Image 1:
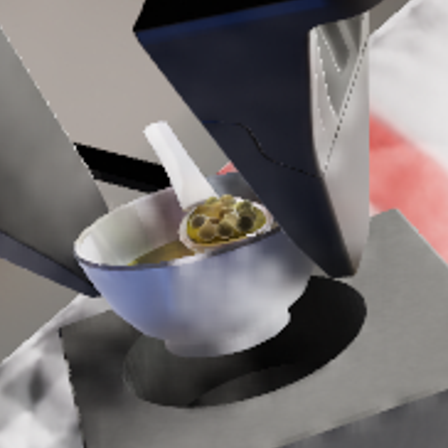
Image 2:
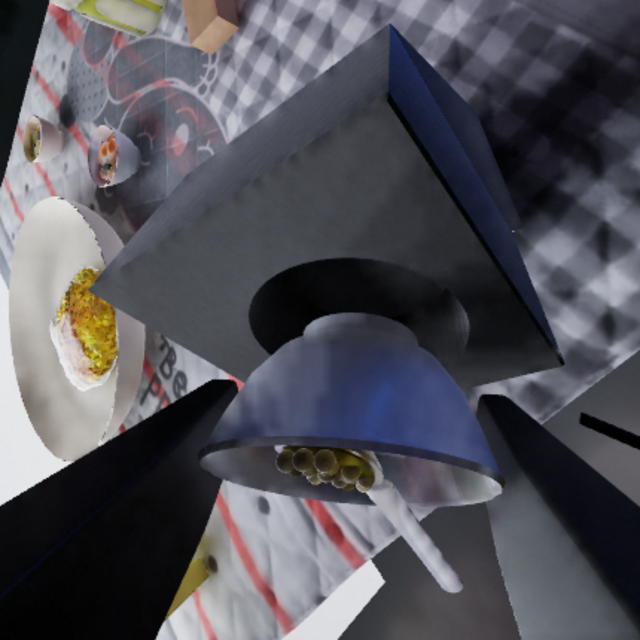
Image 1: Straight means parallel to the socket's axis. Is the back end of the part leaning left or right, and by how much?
Right, 3°

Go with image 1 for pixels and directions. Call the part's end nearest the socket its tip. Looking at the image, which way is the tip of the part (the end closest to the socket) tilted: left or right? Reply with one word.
left

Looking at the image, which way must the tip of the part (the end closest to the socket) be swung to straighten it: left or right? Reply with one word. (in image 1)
right

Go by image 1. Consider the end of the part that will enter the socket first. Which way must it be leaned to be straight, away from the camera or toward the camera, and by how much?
Away from the camera, 5°

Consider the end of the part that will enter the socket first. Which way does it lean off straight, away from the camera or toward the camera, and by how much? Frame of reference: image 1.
Toward the camera, 5°

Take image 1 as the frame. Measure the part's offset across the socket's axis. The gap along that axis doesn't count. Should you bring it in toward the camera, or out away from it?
Out away from it

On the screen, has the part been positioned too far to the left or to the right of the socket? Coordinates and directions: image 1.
It has been positioned too far to the left.

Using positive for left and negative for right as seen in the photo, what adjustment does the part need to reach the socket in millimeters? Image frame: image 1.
-1.8 mm
